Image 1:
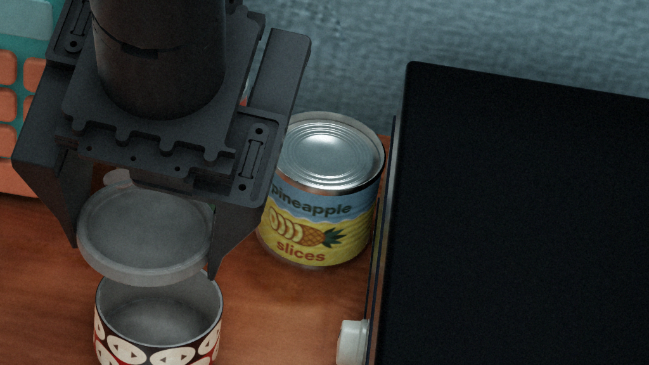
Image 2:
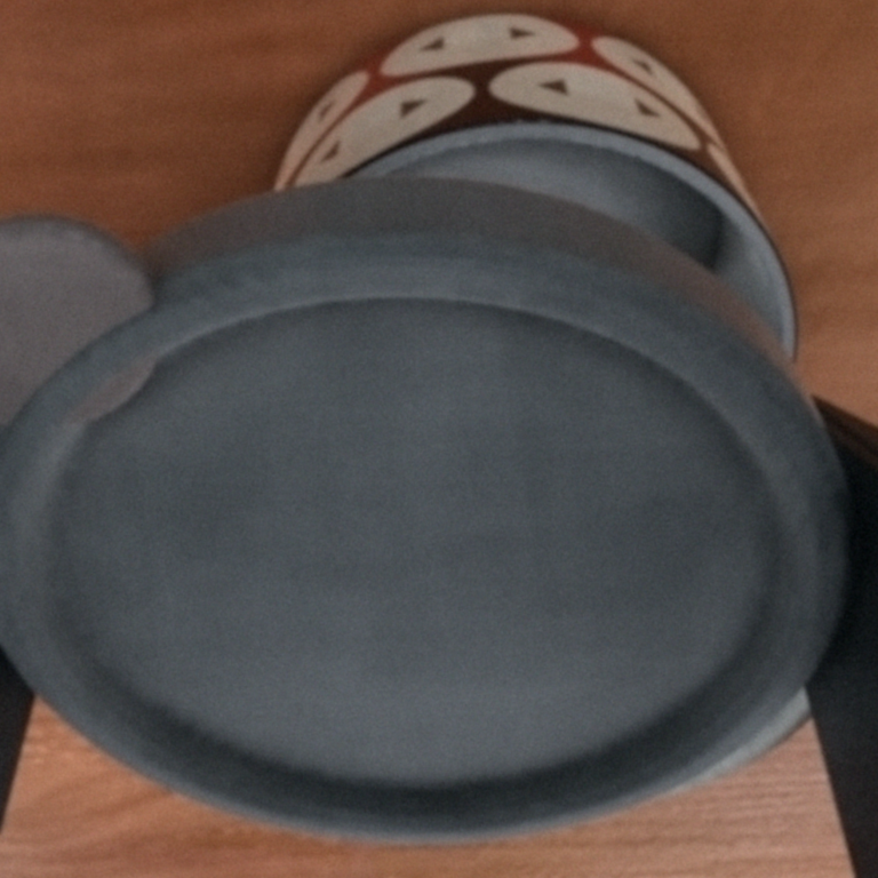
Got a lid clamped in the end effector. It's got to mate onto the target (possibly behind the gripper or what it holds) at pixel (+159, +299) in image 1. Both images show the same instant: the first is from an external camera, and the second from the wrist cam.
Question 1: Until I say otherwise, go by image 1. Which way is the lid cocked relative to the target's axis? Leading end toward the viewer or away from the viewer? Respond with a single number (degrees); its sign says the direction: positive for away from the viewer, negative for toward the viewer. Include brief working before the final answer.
Leading end at (146, 237)
10 mm back along its center line: (147, 222)
If it were straight, that would be at (147, 223)
The difference has a component of 0.1 px away from the viewer
At about 1.46 px/mm, that's 0.1 / 1.46 = 0.1 mm
Its back end leans asin(0.1 / 10) = 1° that way, so its leading end points toward the viewer
Final answer: -1
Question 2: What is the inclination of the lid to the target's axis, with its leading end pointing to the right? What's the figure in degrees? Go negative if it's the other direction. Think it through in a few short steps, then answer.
Leading end at (146, 237)
10 mm back along its center line: (147, 222)
If it were straight, that would be at (147, 223)
The difference has a component of 0.3 px to the left
At about 2.1 px/mm, that's 0.3 / 2.1 = 0.1 mm
Its back end leans asin(0.1 / 10) = 1° that way, so its leading end points to the right
Final answer: 1
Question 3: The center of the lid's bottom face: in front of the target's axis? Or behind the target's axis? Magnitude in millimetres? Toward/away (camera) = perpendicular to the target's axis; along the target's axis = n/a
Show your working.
Image 1: leading end at (146, 237), target at (159, 299)
Image 2: leading end at (414, 540), target at (515, 387)
Let g be the gap along the axis, d the offset away from image 1's camera, and s the offset to the right in image 1
s ≈ -8.7 mm
In image 1 it looks 29.2 mm out along the axis: 0.68 g + 0.73 d + 0.01 s = 29.2
In image 2 it looks 11.9 mm out along the axis: 0.61 g - 0.79 d - 0.09 s = 11.9
Solving: g = 31.8 mm, d = 10.5 mm
Final answer: behind, 10.5 mm
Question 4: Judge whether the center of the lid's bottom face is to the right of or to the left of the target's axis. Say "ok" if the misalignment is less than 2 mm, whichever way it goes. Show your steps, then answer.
Leading end at (146, 237), target at (159, 299)
Gap along the axis ≈ 31.7 mm
Pushed straight on, it lands at (143, 283)
Its miss has a component of 17.7 px to the left
Scale that way ≈ 2.04 px/mm
Offset = 17.7 / 2.04 = 8.7 mm
Final answer: left
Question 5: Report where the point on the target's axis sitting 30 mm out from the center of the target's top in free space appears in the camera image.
(163, 256)
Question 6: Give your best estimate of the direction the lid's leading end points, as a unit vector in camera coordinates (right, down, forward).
[-0.11, 0.74, 0.67]
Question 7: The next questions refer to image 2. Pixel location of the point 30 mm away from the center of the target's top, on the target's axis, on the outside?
(536, 587)
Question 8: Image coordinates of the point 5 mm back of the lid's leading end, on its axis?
(412, 585)
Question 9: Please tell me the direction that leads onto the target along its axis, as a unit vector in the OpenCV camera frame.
[-0.01, -0.64, 0.76]
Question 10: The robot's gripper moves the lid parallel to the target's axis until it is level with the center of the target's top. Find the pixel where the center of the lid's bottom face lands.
(418, 329)
